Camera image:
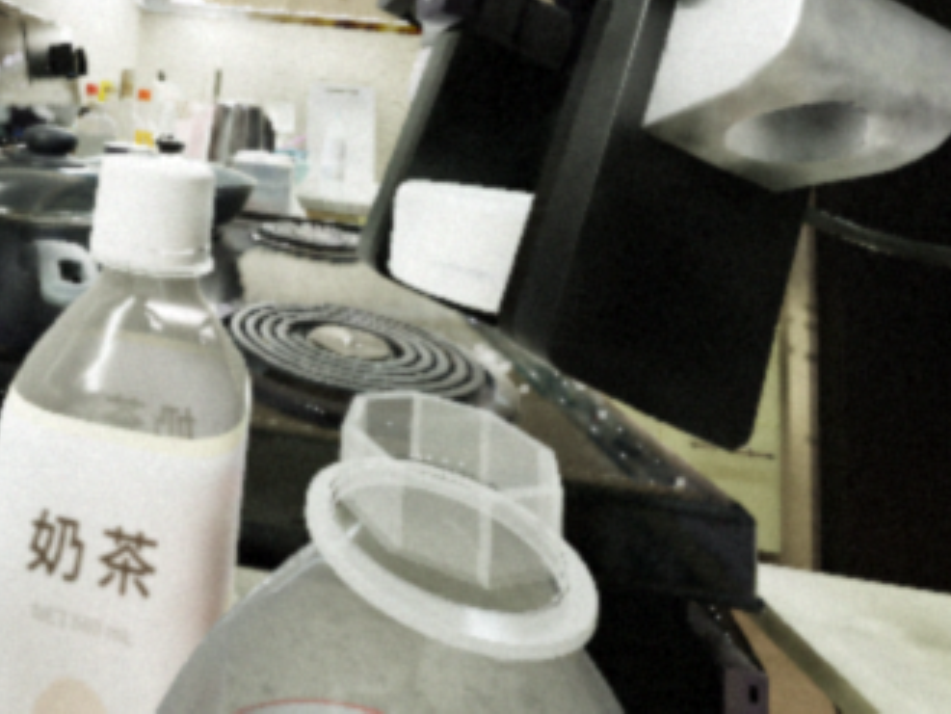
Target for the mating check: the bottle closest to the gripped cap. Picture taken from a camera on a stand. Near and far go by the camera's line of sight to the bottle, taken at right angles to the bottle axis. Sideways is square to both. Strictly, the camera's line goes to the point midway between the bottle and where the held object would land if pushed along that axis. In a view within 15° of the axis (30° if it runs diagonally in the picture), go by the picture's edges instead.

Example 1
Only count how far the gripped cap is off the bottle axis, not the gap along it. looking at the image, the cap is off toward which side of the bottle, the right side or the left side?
the right side
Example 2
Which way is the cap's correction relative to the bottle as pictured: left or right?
Left
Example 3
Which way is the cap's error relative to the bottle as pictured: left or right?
Right
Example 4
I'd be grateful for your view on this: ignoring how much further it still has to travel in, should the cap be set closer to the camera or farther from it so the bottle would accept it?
closer
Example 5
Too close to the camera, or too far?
Too far.
